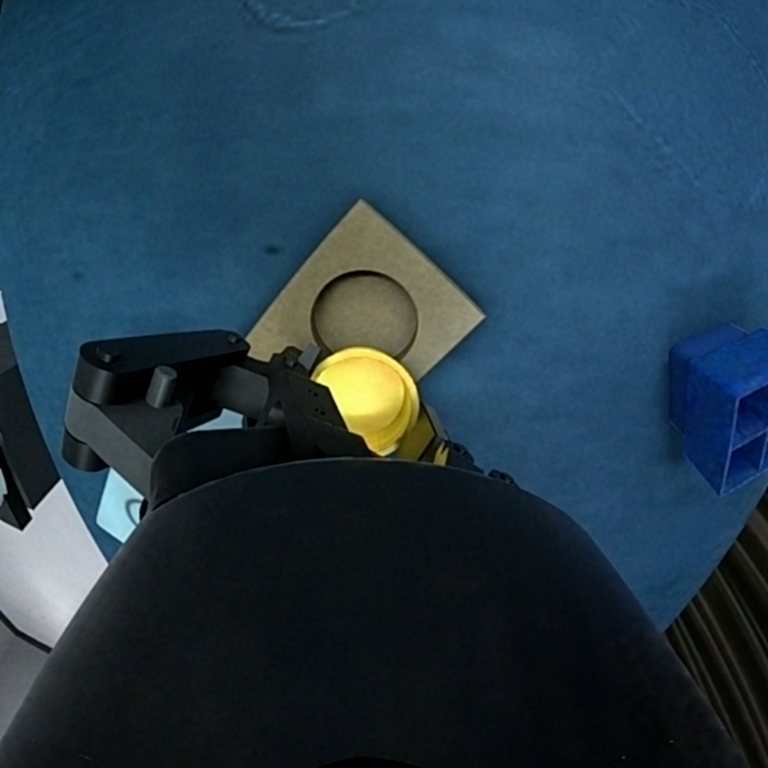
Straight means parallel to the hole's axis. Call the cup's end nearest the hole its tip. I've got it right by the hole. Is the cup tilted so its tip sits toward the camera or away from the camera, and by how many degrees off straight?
Tip away from the camera, 9°

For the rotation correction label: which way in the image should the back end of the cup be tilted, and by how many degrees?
Left, 2°

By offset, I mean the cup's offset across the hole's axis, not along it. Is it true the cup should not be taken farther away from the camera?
Yes

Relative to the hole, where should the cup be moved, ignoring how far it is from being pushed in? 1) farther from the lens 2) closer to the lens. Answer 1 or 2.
2

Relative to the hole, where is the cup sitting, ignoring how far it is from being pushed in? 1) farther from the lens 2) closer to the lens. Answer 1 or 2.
1
